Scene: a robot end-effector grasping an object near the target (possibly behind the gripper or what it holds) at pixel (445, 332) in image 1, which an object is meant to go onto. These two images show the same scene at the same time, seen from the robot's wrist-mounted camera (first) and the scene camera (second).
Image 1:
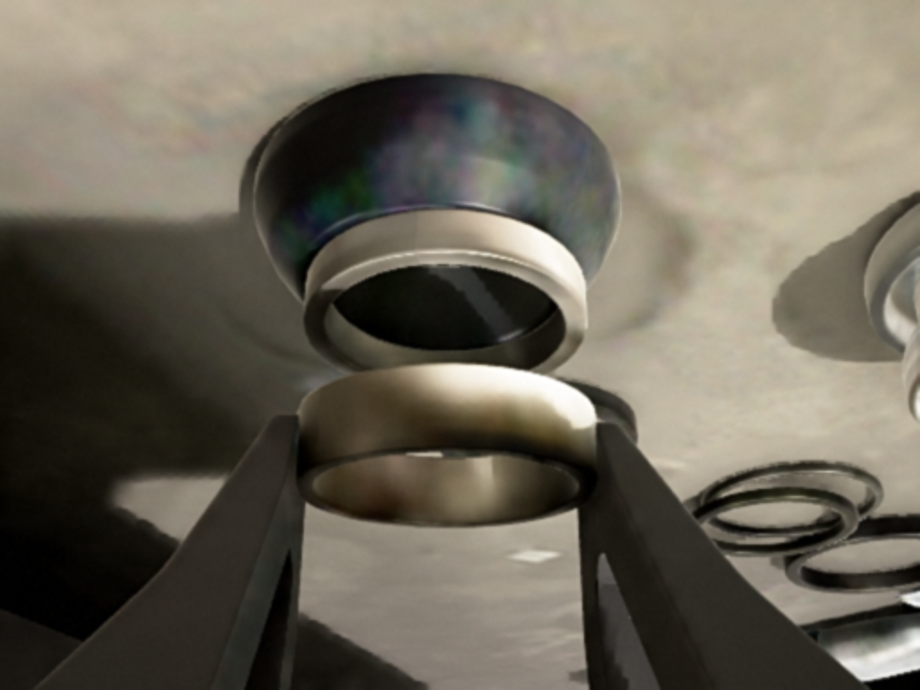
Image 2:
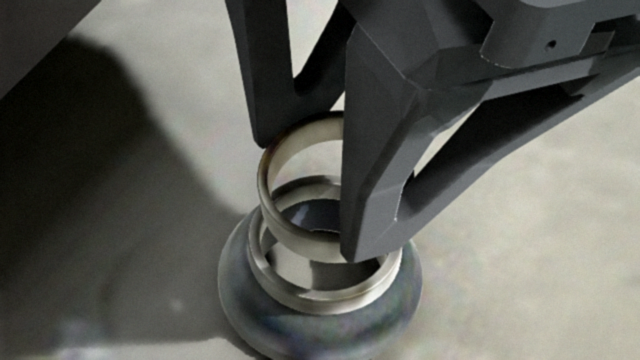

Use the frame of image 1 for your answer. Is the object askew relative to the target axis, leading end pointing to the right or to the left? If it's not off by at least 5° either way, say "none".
none

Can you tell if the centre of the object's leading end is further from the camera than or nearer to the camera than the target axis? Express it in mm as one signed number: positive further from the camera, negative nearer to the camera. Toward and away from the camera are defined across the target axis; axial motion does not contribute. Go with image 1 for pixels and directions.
-2.8

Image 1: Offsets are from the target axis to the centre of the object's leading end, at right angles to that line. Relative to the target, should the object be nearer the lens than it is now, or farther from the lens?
Farther

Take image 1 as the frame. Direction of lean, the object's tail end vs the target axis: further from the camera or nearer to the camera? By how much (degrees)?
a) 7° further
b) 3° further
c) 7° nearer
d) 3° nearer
a

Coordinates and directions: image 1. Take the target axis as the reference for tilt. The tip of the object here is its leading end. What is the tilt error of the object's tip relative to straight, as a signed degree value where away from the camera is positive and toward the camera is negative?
-7°

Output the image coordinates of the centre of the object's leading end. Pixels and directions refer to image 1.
[446, 417]

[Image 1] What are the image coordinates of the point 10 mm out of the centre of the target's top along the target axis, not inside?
[443, 404]

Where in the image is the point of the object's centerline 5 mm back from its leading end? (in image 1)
[446, 459]

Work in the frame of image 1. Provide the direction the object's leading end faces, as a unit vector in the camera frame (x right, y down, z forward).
[0.00, -0.92, 0.39]

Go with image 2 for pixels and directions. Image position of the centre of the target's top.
[325, 235]

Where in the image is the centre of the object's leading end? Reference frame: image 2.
[338, 196]

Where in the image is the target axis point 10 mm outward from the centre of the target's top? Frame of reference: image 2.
[326, 209]

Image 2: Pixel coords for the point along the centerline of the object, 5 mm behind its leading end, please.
[336, 184]

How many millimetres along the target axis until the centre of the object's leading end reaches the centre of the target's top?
13.2 mm

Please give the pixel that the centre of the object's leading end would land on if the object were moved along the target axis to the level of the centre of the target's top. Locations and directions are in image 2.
[336, 231]

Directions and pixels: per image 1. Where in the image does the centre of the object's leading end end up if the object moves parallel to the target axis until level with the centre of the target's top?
[447, 320]
